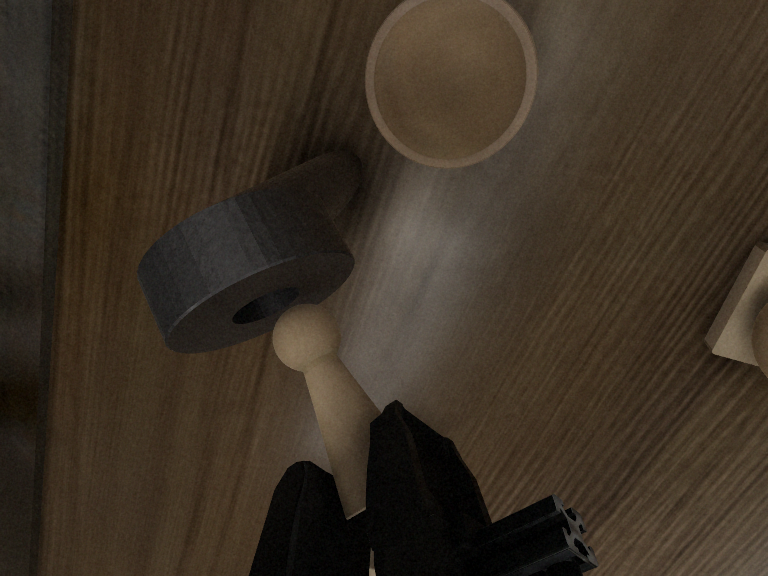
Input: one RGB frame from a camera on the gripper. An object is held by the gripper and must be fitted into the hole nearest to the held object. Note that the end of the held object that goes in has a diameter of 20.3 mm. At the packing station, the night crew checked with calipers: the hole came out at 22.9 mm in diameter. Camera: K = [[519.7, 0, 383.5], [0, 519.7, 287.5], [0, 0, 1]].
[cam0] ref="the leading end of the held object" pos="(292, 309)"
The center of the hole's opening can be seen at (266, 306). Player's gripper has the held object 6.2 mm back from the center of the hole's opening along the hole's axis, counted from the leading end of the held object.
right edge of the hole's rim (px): (299, 290)
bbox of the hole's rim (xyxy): [232, 287, 299, 324]
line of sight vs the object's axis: 68°
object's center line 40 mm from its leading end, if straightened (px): (352, 428)
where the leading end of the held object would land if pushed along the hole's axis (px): (284, 292)
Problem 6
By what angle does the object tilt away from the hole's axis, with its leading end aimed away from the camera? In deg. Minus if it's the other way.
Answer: 7
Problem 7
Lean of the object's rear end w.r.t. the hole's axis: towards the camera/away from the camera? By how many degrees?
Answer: towards, 7°
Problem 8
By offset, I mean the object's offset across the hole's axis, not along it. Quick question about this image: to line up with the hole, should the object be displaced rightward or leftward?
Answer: It should be displaced leftward.
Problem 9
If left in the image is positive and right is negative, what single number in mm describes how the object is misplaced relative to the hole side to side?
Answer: -7 mm
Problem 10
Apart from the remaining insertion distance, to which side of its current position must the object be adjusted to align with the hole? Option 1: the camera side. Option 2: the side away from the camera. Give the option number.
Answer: 2
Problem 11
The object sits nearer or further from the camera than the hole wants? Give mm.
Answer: Nearer, 6 mm.
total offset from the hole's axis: 9 mm
